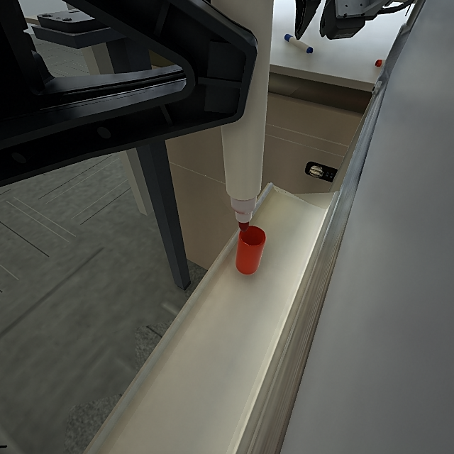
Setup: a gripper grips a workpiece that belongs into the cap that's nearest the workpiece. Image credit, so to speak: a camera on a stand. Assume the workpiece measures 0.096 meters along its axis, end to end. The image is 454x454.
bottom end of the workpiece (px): [243, 231]
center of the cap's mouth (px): [252, 235]
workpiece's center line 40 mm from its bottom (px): [243, 128]
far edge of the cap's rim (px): [253, 227]
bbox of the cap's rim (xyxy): [240, 227, 264, 245]
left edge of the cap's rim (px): [240, 234]
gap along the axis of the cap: 3 mm
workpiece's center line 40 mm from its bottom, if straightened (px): [255, 128]
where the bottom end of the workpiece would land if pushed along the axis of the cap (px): [243, 236]

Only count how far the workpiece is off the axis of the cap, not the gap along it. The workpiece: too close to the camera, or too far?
Too close

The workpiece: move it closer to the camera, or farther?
Farther

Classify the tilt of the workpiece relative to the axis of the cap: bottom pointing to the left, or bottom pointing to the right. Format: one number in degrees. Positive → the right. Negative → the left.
4

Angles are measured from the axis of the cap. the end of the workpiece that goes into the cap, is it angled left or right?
right
